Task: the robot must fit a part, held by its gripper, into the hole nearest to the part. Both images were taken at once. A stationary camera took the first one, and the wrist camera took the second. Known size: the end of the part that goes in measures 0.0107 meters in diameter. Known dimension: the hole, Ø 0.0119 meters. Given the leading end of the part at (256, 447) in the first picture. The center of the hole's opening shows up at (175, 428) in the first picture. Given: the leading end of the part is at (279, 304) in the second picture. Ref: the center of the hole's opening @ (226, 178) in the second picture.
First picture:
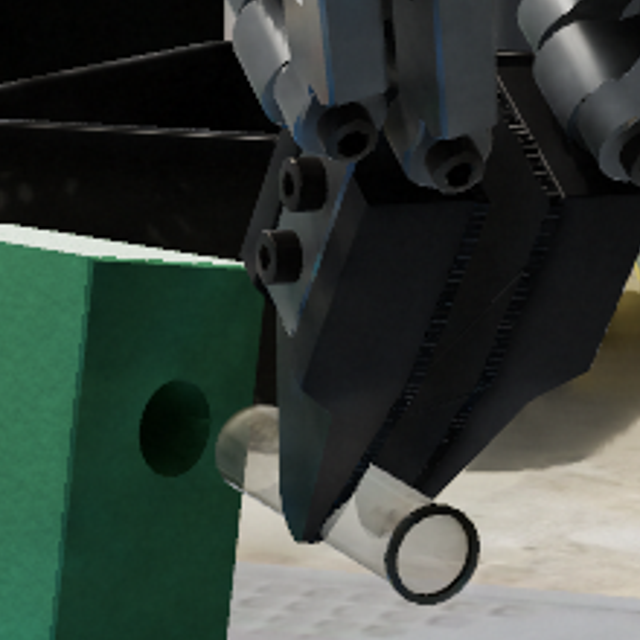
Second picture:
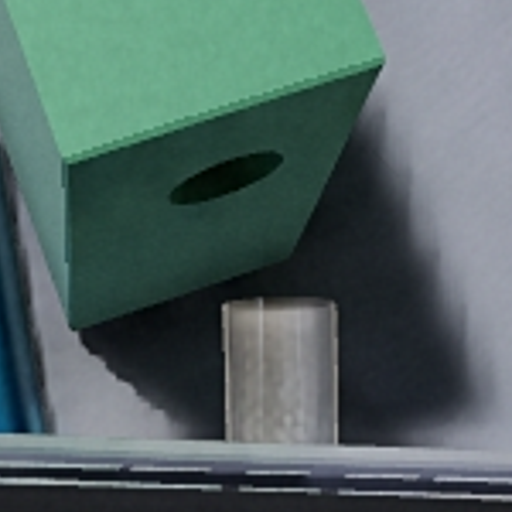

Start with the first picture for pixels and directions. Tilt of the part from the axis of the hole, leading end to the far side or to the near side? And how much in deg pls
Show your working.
Leading end at (256, 447)
30 mm back along its center line: (373, 518)
If it were straight, that would be at (444, 488)
The difference has a component of 51.7 px to the near side
At about 5.84 px/mm, that's 51.7 / 5.84 = 8.9 mm
Its back end leans asin(8.9 / 30) = 17° that way, so its leading end points to the far side
So: far side, 17 degrees
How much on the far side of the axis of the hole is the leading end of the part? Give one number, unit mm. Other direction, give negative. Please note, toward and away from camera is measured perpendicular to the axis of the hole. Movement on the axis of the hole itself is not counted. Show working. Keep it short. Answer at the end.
The first picture: leading end at (256, 447), hole at (175, 428)
The second picture: leading end at (279, 304), hole at (226, 178)
Let g be the gap along the axis, d the offset away from the first picture's camera, and s the offset downward in the first picture
s ≈ 0.2 mm
In the first picture it looks 9.9 mm out along the axis: 0.7 g + 0.71 d = 9.9
In the second picture it looks 0.5 mm across the axis (right is positive): 0.94 d - 0.34 s = 0.5
Solving: g = 13.5 mm, d = 0.6 mm
So: +0.6
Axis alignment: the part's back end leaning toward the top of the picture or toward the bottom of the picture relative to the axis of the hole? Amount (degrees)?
down, 9 degrees
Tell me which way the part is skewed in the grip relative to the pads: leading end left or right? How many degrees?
left, 2 degrees
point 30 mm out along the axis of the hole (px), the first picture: (355, 467)
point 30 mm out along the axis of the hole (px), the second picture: (336, 466)
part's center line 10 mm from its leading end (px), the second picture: (281, 408)
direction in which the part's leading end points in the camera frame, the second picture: [-0.02, -1.00, 0.08]
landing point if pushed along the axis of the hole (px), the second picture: (230, 178)
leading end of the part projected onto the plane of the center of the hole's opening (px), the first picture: (178, 430)
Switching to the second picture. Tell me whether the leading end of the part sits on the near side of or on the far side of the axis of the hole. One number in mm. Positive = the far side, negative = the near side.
+0.4
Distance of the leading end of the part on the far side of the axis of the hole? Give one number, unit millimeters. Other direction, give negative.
+0.4
